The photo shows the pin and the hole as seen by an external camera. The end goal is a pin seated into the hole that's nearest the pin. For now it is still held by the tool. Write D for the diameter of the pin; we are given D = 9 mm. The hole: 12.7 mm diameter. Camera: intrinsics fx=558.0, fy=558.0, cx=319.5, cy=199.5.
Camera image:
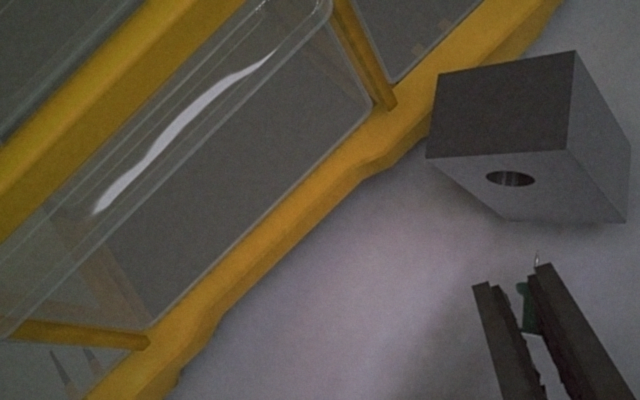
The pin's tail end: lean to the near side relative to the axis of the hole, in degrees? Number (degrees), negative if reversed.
-1
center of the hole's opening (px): x=510, y=178
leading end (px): x=538, y=249
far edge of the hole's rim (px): x=509, y=186
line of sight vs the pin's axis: 78°
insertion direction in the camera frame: [0.20, -0.95, 0.24]
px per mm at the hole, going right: 3.9
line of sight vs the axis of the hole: 71°
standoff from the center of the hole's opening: 17.8 mm
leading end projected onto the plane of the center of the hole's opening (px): x=544, y=184
